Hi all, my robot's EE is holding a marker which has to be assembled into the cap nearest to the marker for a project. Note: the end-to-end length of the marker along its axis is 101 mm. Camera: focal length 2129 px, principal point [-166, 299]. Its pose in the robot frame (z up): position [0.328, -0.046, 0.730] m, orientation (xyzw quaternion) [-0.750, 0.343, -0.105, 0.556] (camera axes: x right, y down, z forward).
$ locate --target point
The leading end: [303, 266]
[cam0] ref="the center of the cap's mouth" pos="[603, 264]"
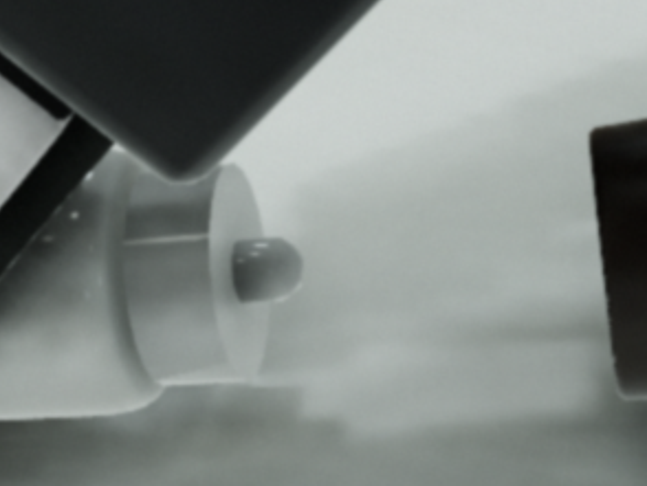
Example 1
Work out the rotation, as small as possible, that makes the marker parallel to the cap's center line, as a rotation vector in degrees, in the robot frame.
[1, 0, 7]
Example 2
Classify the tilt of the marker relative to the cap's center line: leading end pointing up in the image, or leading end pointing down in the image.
down
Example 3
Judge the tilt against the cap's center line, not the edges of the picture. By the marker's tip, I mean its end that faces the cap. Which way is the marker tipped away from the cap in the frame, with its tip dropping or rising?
dropping
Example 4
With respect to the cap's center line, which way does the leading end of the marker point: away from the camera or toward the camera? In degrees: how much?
6° toward
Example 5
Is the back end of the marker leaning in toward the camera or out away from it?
away
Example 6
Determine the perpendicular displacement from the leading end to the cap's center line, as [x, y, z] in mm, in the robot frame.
[0.4, 0.3, -2.1]
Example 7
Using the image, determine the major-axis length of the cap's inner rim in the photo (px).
247
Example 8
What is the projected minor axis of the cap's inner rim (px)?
3
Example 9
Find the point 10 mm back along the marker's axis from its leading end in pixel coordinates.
[144, 278]
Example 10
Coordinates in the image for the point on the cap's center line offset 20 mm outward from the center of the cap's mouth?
[258, 300]
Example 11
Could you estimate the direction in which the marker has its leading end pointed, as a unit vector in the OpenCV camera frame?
[0.90, -0.07, -0.43]
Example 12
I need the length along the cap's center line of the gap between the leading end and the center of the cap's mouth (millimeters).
16.9
